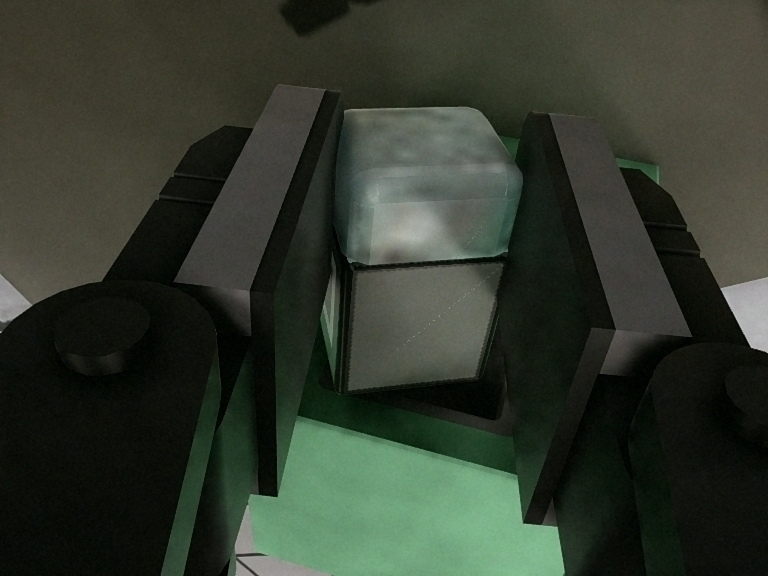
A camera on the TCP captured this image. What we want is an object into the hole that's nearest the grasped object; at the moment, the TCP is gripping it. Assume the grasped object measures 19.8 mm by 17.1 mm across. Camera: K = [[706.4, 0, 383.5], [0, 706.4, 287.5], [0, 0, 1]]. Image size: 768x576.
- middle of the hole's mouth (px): (433, 349)
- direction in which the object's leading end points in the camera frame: [-0.09, 0.75, 0.66]
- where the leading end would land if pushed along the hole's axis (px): (395, 354)
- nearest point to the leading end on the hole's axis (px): (434, 339)
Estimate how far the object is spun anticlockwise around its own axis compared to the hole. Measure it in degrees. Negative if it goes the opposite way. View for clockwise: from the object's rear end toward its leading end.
28
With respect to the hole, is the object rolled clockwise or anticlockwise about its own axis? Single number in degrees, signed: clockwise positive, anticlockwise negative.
-28
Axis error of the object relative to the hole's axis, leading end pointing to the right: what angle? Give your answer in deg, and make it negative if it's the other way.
-1
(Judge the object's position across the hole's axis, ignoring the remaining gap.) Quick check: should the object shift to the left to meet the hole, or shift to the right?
It should shift to the right.
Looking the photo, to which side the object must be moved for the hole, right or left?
Right
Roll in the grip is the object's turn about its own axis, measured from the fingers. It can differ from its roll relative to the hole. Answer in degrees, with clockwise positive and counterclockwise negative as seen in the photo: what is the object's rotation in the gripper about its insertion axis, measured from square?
-16°
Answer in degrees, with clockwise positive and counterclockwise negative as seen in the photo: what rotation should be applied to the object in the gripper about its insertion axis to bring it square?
+16°
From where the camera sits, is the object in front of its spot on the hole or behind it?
in front
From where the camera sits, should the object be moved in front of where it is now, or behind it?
behind
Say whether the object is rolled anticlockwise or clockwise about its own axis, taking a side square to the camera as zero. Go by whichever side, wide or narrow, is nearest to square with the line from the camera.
anticlockwise
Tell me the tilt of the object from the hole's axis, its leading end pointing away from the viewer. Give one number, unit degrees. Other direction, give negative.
-1
